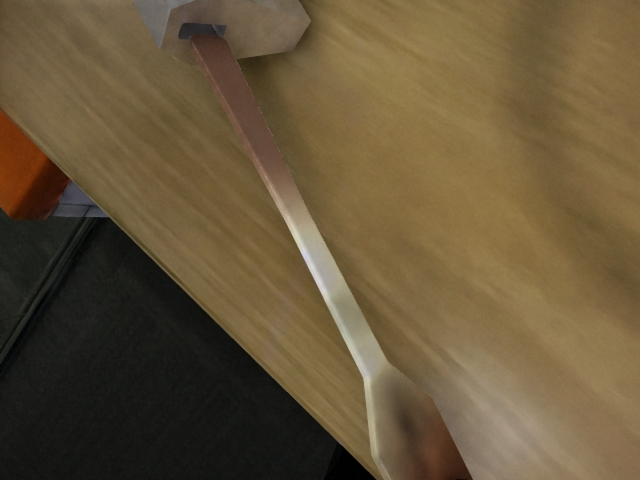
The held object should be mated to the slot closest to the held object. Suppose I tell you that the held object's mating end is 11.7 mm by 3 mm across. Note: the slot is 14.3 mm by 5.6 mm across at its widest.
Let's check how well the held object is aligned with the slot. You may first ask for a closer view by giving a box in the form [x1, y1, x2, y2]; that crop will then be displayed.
[140, 0, 330, 190]
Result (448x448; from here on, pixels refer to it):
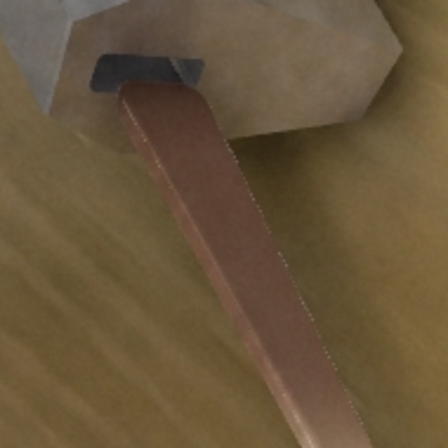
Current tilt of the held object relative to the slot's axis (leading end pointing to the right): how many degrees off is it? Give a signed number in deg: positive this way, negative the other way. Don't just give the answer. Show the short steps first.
Leading end at (153, 87)
30 mm back along its center line: (260, 295)
If it were straight, that would be at (271, 293)
The difference has a component of 10.2 px to the left
At about 8.45 px/mm, that's 10.2 / 8.45 = 1.2 mm
Its back end leans asin(1.2 / 30) = 2° that way, so its leading end points to the right
Answer: 2
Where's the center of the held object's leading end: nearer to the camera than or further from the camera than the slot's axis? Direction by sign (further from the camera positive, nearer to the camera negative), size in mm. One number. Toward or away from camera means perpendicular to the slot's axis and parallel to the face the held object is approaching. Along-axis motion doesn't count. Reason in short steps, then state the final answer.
Leading end at (153, 87), slot at (148, 75)
Gap along the axis ≈ 0.5 mm
Pushed straight in, it lands at (151, 84)
Its miss has a component of 9.0 px further from the camera
Scale that way ≈ 6.04 px/mm
Offset = 9.0 / 6.04 = 1.5 mm
Answer: 1.5
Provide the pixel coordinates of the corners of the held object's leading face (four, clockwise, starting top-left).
(114, 74), (196, 80), (188, 99), (108, 94)
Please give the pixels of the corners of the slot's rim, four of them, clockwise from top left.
(99, 52), (207, 59), (192, 95), (87, 92)
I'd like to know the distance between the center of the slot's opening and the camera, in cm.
12.4 cm
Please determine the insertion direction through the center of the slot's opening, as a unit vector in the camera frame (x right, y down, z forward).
[-0.49, -0.87, 0.09]
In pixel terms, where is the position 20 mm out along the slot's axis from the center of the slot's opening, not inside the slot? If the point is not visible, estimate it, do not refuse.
(227, 213)
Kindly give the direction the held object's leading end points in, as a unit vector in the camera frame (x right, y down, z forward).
[-0.46, -0.88, 0.12]
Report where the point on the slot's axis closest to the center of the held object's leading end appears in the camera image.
(150, 78)
